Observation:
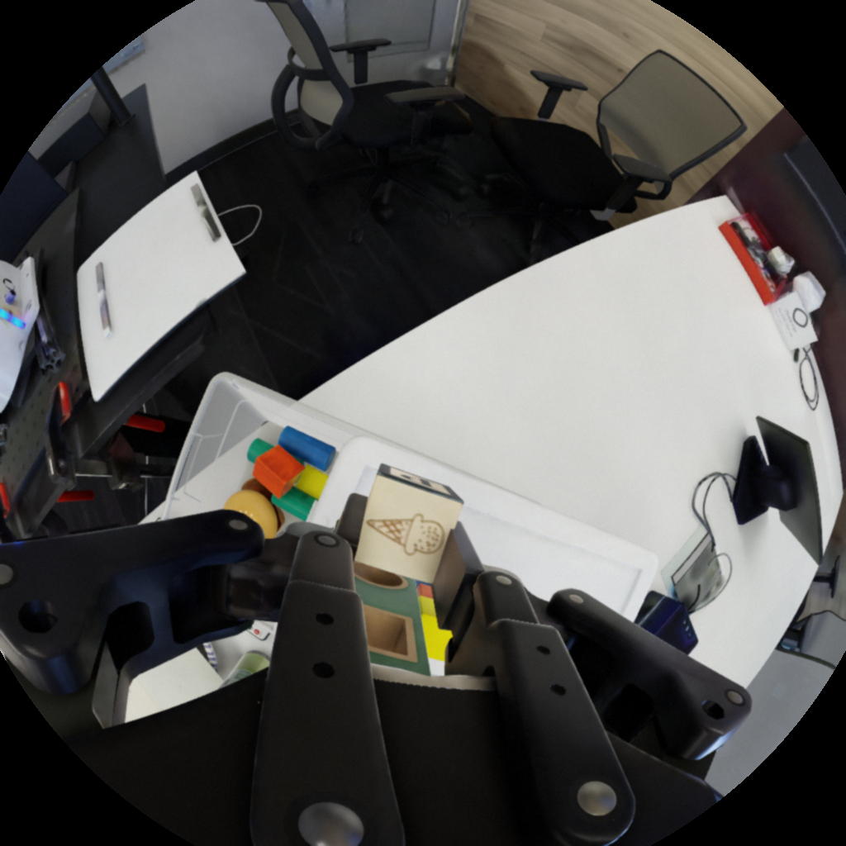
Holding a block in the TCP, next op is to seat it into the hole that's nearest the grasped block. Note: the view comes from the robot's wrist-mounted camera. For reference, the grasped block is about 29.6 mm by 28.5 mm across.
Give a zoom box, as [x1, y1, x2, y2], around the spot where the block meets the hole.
[180, 400, 500, 720]
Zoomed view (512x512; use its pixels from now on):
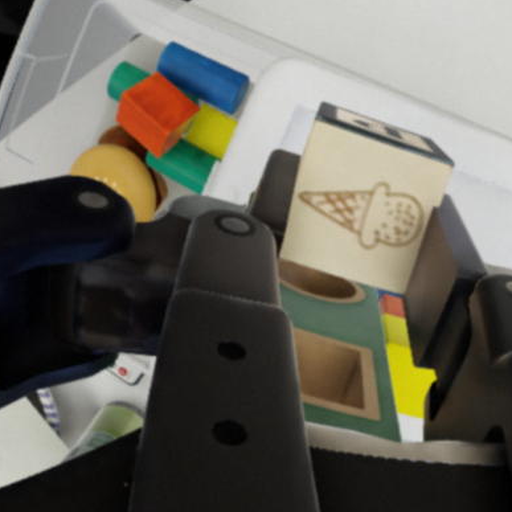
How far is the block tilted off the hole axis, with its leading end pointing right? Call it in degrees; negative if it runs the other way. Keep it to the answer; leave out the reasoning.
-2
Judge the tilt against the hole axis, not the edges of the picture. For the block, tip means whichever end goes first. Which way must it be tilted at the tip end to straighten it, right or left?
right
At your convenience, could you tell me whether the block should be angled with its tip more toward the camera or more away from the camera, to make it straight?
Toward
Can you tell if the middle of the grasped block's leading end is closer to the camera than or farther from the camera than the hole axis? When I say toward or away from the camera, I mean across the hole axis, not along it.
Farther
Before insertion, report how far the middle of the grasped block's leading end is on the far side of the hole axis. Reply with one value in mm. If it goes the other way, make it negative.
3
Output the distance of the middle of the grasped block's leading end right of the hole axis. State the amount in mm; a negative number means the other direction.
1
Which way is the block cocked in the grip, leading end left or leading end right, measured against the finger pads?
Left
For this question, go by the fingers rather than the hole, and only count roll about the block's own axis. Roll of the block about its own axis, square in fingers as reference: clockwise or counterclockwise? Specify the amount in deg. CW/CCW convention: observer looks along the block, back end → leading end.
2° clockwise
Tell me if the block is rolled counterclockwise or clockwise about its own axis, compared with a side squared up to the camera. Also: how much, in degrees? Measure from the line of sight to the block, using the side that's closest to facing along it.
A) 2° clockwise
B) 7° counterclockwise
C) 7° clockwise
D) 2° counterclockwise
B
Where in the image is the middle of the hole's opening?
(298, 360)
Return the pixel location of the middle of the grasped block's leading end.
(337, 252)
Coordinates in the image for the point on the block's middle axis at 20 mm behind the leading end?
(366, 174)
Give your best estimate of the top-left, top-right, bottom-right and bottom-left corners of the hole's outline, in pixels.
(246, 316), (361, 351), (364, 410), (220, 367)
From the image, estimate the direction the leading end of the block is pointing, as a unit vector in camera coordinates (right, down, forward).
[-0.34, 0.94, -0.05]
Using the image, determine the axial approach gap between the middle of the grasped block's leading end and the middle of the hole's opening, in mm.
29
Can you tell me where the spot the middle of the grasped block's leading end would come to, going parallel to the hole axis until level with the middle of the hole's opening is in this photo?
(302, 355)
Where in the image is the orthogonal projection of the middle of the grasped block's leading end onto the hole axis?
(334, 255)
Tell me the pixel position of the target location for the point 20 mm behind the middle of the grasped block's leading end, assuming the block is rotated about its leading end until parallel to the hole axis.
(363, 172)
